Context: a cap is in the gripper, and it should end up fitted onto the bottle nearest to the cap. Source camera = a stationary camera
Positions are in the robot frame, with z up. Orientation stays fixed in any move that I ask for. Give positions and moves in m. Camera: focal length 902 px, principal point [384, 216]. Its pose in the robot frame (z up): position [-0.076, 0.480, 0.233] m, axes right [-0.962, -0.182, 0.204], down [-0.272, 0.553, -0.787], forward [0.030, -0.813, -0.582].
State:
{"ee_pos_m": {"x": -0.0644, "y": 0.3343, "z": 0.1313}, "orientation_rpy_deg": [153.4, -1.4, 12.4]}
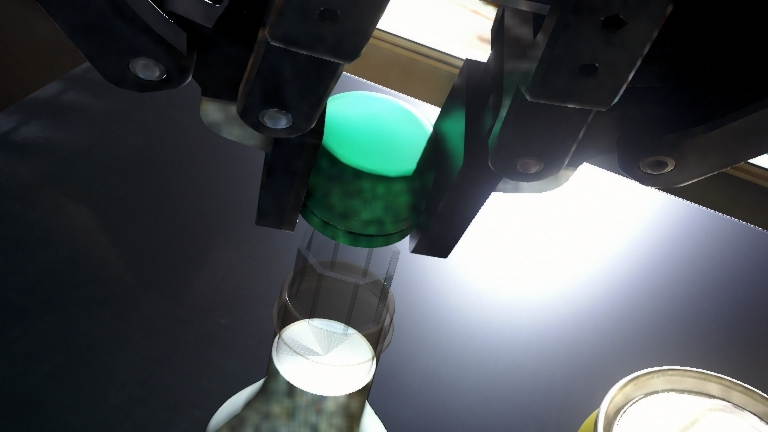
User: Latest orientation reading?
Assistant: [153.4, -1.4, 12.4]

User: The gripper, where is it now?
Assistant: {"x": -0.0644, "y": 0.3343, "z": 0.1313}

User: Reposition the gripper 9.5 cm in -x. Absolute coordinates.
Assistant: {"x": -0.1594, "y": 0.3343, "z": 0.1313}
